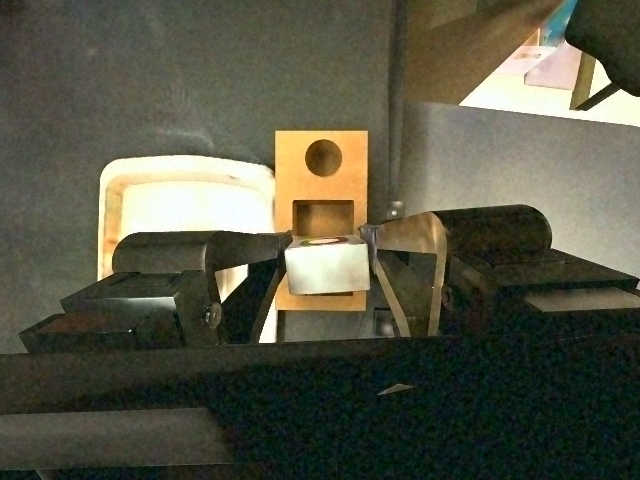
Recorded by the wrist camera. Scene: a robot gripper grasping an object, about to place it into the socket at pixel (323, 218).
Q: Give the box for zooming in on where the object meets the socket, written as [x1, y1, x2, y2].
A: [220, 180, 390, 350]
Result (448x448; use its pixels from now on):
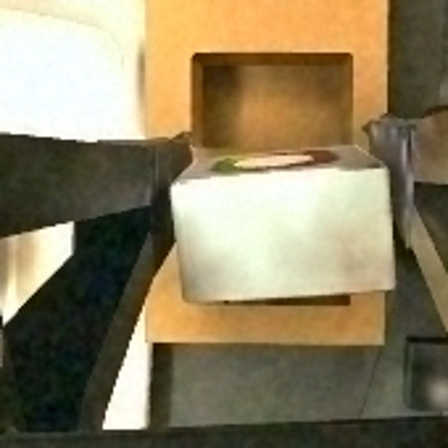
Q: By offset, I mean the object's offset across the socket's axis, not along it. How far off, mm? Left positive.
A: -2 mm
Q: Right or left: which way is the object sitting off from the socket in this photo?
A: right
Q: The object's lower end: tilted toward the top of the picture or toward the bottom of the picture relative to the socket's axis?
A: Up
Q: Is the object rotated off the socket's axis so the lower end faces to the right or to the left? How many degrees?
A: Right, 1°
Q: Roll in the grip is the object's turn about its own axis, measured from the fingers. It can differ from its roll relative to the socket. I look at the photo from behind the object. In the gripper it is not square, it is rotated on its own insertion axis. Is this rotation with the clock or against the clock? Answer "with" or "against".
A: against
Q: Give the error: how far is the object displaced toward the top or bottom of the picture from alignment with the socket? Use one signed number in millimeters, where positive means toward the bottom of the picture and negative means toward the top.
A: +23 mm
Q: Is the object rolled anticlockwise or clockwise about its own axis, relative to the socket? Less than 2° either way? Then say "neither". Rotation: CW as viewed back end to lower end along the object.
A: Anticlockwise
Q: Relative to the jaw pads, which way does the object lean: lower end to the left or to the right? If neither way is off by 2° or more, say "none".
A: none
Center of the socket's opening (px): [271, 101]
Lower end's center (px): [279, 195]
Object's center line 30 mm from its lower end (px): [280, 228]
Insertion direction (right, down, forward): [0.01, -0.03, 1.00]
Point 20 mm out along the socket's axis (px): [272, 93]
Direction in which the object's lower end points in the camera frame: [0.02, -0.13, 0.99]
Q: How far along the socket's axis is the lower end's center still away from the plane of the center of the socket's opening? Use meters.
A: Hard to tell from nearly end-on: roughly 0.000 to 0.013 m. A side view would settle it.
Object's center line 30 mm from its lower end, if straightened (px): [282, 211]
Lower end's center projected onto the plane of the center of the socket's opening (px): [278, 192]
